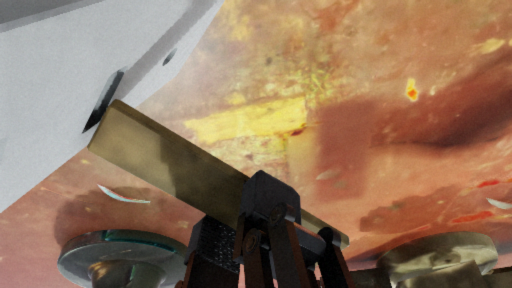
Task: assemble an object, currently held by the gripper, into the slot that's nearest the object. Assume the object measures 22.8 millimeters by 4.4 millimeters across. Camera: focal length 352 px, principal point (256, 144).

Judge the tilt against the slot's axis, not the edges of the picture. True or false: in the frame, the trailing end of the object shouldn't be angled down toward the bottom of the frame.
False
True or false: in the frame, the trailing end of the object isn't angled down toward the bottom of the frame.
True
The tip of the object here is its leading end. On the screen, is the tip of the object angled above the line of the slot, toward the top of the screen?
No
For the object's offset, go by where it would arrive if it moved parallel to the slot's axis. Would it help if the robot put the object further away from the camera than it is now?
No
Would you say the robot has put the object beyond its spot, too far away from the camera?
Yes
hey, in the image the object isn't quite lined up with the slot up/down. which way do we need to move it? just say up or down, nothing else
up
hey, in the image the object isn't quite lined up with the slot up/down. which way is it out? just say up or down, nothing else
down
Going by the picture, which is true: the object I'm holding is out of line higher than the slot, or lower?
lower
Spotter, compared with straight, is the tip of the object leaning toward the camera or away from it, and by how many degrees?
Toward the camera, 8°
